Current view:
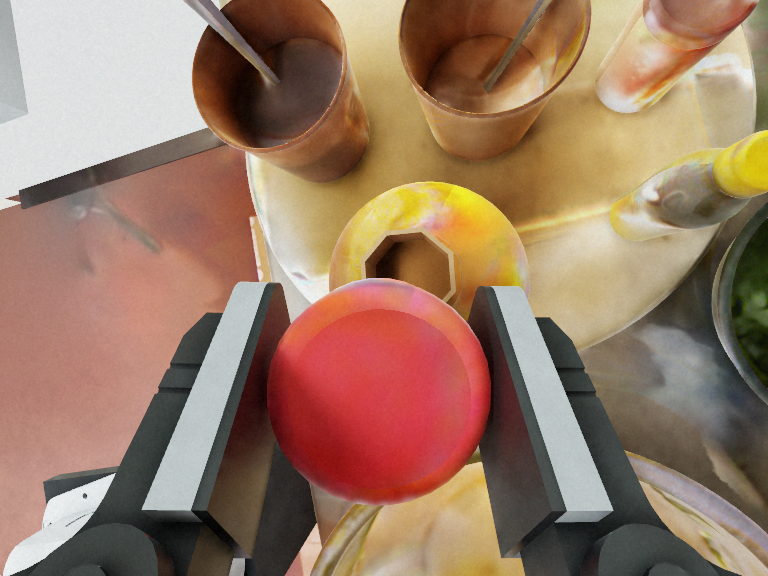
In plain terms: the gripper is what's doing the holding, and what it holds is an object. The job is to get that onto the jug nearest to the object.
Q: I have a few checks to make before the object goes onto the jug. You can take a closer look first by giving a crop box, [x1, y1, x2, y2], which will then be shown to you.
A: [240, 150, 610, 520]
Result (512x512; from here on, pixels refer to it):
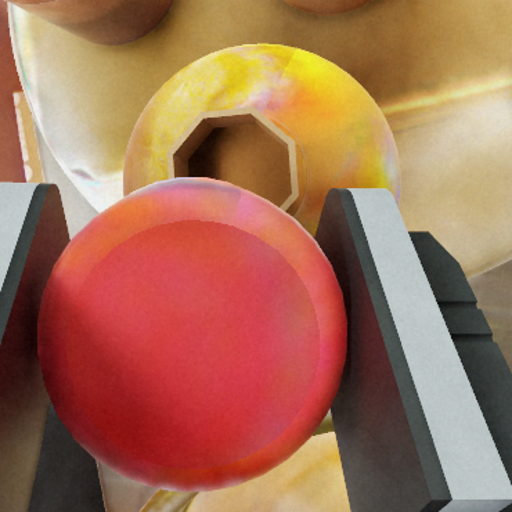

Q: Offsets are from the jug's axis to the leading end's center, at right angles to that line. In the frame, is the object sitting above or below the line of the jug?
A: Below

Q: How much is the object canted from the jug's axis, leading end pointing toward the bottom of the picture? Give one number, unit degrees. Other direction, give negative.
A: -4
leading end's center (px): (191, 294)
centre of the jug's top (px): (231, 174)
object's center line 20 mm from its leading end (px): (194, 340)
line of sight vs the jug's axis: 8°

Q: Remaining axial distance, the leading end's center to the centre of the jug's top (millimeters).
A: Hard to tell when looking along the axis: roughly 32 to 44 mm. A side view would settle it.
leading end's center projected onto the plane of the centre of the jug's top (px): (224, 265)
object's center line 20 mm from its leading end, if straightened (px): (155, 326)
